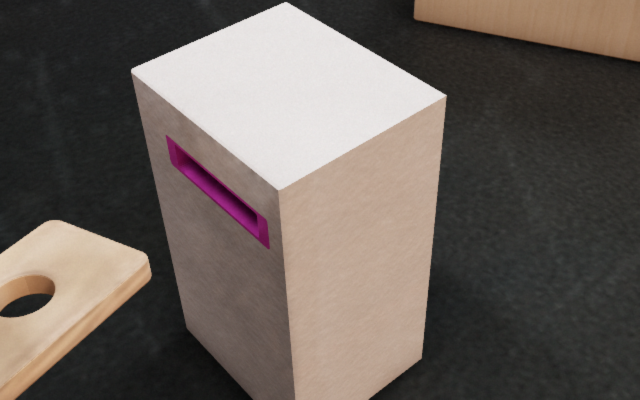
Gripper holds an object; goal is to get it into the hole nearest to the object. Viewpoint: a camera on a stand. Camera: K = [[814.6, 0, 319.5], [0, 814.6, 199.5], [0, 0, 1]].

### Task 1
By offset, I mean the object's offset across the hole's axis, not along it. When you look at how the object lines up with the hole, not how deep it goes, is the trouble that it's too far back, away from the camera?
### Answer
Yes
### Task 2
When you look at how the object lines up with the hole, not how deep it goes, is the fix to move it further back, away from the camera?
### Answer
No
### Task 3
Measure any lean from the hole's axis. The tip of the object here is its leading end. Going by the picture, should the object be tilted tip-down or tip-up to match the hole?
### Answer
tip-down
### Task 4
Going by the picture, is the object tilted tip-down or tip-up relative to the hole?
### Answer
tip-up
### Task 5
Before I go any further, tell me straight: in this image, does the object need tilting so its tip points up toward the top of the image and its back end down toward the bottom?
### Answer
No
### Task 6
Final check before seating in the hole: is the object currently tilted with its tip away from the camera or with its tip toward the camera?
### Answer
It is tilted with its tip 18° away from the camera.
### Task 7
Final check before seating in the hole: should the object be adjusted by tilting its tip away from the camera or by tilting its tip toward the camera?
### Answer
It should be adjusted by tilting its tip 18° toward the camera.
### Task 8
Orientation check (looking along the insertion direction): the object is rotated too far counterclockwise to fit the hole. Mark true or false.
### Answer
True
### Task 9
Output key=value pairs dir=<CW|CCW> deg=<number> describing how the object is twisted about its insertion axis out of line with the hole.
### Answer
dir=CCW deg=6
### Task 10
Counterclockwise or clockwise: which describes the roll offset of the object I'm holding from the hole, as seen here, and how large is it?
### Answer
Counterclockwise, 6°.
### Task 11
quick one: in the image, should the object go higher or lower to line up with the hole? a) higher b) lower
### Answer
b
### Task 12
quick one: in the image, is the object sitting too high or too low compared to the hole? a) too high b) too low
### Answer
a
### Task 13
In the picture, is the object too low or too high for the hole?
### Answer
It's too high in the picture.
